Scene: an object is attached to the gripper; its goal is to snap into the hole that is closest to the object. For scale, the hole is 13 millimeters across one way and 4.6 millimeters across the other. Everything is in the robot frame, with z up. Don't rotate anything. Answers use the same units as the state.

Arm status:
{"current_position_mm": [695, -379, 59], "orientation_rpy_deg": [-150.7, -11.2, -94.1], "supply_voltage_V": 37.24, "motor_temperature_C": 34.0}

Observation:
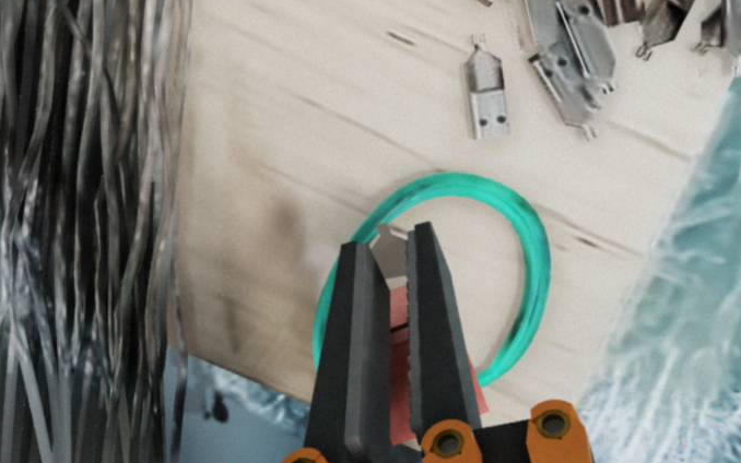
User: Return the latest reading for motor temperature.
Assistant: 34.0 C
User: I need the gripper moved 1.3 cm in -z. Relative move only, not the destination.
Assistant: [0, 0, -13]
